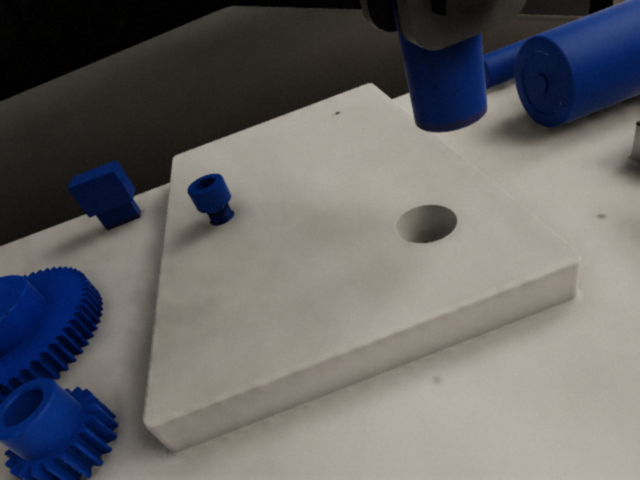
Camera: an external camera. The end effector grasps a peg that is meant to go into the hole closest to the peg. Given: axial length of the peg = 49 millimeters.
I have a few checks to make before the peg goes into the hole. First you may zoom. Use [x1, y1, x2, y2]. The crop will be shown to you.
[310, 30, 580, 300]
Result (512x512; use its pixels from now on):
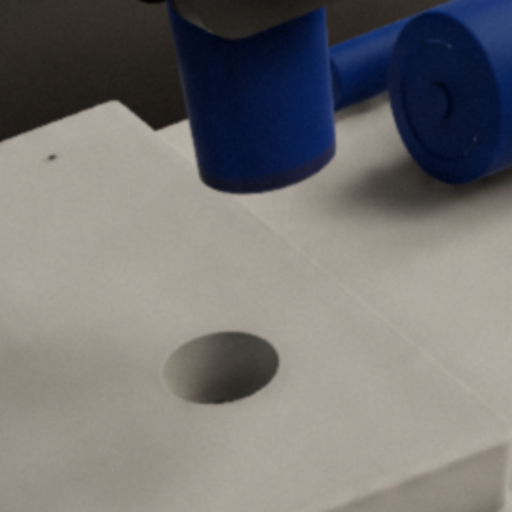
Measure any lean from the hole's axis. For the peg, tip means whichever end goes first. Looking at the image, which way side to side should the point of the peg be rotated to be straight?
Left
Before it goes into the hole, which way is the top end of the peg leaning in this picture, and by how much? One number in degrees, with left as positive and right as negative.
2°
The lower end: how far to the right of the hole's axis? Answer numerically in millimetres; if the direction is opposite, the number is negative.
+9.6
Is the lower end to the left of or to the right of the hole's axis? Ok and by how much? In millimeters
Right, 9.6 mm
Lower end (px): [266, 163]
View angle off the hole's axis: 52 degrees
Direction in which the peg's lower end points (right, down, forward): [0.30, 0.75, 0.58]
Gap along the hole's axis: 30.1 mm
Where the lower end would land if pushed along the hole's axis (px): [286, 355]
